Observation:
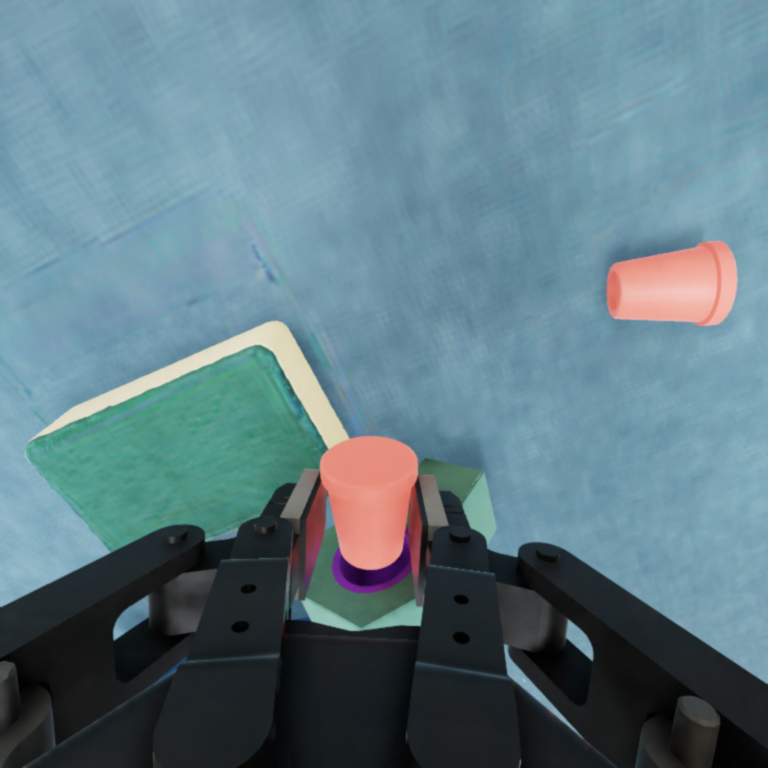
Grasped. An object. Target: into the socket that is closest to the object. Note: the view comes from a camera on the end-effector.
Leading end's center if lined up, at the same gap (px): (364, 525)
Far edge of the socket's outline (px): (366, 530)
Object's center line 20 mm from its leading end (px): (370, 497)
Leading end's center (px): (371, 547)
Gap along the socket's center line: 0.0142 m
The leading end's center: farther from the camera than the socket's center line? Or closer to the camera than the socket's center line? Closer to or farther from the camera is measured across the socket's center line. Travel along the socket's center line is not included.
Closer
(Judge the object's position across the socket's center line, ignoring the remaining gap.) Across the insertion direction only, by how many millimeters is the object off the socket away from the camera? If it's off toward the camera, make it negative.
-11.8 mm
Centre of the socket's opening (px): (375, 554)
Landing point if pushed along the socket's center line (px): (383, 578)
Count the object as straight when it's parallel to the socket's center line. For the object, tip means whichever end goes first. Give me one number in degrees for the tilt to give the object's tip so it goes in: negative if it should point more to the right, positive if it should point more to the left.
-14°
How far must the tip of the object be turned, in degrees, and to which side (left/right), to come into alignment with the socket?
14 degrees, right
